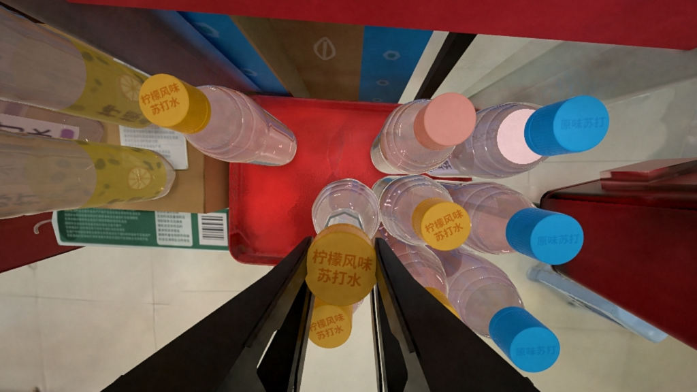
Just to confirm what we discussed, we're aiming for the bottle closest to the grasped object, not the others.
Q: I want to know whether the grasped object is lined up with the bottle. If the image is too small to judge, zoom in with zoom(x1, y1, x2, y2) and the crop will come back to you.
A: zoom(260, 200, 380, 320)
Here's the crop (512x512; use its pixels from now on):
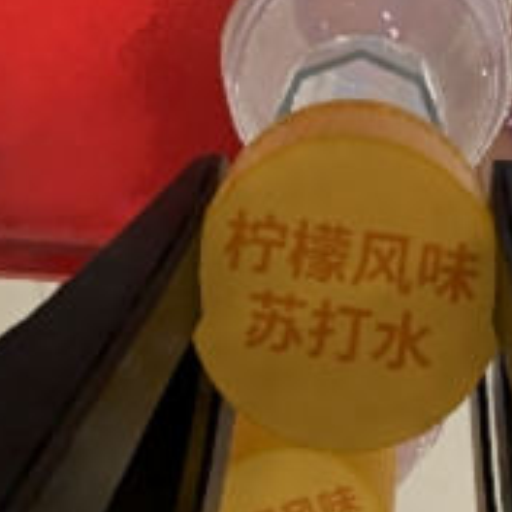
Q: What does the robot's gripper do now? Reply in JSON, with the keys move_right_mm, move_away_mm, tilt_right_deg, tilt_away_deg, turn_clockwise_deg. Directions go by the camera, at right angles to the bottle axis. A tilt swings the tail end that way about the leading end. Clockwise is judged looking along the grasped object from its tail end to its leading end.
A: {"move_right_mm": -0.9, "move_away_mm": -3.5, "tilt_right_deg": 0, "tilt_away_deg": 5, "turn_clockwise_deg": 0}
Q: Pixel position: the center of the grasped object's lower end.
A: (351, 237)
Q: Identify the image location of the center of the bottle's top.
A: (358, 137)
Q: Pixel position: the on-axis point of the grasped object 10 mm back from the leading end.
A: (348, 265)
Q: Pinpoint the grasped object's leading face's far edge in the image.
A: (333, 374)
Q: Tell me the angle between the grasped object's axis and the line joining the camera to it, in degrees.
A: 16°
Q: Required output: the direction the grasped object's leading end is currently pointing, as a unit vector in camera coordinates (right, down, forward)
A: [0.00, -0.01, 1.00]
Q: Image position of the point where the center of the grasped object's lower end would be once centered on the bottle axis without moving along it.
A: (348, 206)
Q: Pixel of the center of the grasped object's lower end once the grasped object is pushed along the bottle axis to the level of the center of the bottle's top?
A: (361, 162)
